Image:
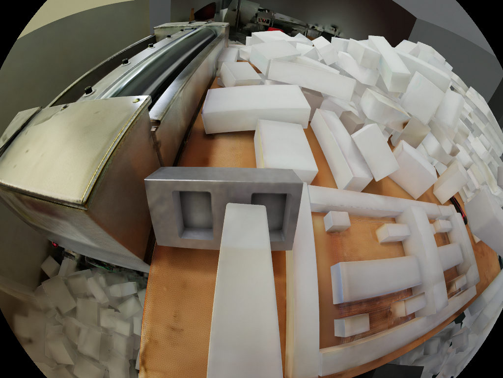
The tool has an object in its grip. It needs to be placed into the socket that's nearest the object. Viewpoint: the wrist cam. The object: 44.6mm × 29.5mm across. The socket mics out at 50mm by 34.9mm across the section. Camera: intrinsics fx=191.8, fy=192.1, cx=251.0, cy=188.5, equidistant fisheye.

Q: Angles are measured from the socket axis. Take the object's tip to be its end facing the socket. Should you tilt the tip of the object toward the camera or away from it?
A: away

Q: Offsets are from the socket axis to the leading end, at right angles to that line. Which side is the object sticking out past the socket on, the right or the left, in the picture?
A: left

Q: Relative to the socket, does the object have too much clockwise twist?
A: Yes.

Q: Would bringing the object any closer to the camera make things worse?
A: Yes

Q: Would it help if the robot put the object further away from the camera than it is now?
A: Yes

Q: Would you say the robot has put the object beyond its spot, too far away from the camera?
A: No

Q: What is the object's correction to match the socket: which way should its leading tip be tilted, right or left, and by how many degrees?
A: Left, 2 degrees

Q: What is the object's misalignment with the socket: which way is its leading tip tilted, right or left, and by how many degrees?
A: Right, 2 degrees

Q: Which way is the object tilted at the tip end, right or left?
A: Right
